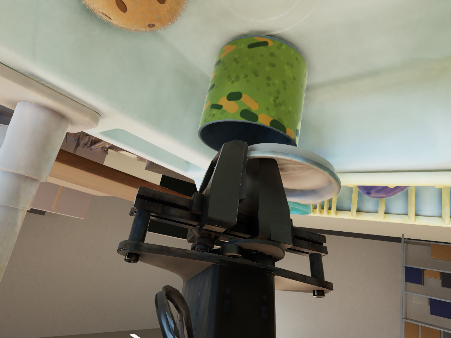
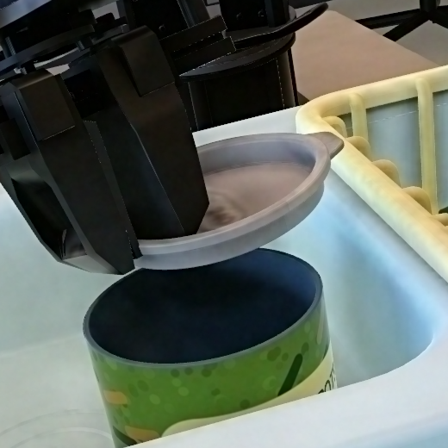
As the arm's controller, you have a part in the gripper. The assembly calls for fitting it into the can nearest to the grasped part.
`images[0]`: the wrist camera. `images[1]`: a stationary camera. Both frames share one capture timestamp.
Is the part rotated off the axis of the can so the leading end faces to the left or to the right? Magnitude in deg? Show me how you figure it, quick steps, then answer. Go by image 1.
Leading end at (284, 168)
10 mm back along its center line: (281, 183)
If it were straight, that would be at (282, 184)
The difference has a component of 1.1 px to the left
At about 1.72 px/mm, that's 1.1 / 1.72 = 0.6 mm
Its back end leans asin(0.6 / 10) = 3° that way, so its leading end points to the right
So: Right, 3 degrees

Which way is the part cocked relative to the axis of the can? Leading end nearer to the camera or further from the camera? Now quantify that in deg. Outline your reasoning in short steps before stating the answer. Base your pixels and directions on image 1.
Leading end at (284, 168)
10 mm back along its center line: (281, 183)
If it were straight, that would be at (282, 184)
The difference has a component of 0.5 px nearer to the camera
At about 0.46 px/mm, that's 0.5 / 0.46 = 1.1 mm
Its back end leans asin(1.1 / 10) = 6° that way, so its leading end points further from the camera
So: Further, 6 degrees

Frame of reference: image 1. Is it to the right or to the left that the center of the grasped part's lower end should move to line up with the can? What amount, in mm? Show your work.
Leading end at (284, 168), can at (246, 144)
Gap along the axis ≈ 12.6 mm
Pushed straight in, it lands at (287, 149)
Its miss has a component of 41.3 px to the right
Scale that way ≈ 1.62 px/mm
Offset = 41.3 / 1.62 = 25.5 mm
So: Left, 25.5 mm

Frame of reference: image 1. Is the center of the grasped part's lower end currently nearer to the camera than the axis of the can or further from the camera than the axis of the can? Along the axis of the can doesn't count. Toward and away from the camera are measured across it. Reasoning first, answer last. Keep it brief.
Image 1: leading end at (284, 168), can at (246, 144)
Image 2: leading end at (219, 214), can at (201, 300)
Let g be the gap along the axis, d the offset away from image 1's camera, and s the offset to the right in image 1
s ≈ 25.5 mm
In image 1 it looks 10.1 mm out along the axis: 0.93 g + 0.37 d - 0.03 s = 10.1
In image 2 it looks 9.8 mm across the axis (right is positive): 0.89 d + 0.46 s = 9.8
Solving: g = 12.5 mm, d = -2.2 mm
So: Nearer

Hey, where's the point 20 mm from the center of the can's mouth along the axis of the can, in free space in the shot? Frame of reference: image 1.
(240, 173)

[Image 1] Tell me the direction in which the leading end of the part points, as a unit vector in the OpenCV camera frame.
[0.26, -0.89, 0.37]

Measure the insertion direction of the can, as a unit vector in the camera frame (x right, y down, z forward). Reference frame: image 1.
[0.19, -0.94, 0.28]

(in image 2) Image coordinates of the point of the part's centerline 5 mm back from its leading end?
(214, 198)

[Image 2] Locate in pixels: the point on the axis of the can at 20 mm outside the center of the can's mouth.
(186, 231)

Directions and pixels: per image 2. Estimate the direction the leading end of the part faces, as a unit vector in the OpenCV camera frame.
[0.30, 0.83, 0.48]

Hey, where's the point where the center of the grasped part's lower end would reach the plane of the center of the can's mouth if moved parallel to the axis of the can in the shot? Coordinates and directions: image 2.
(227, 255)
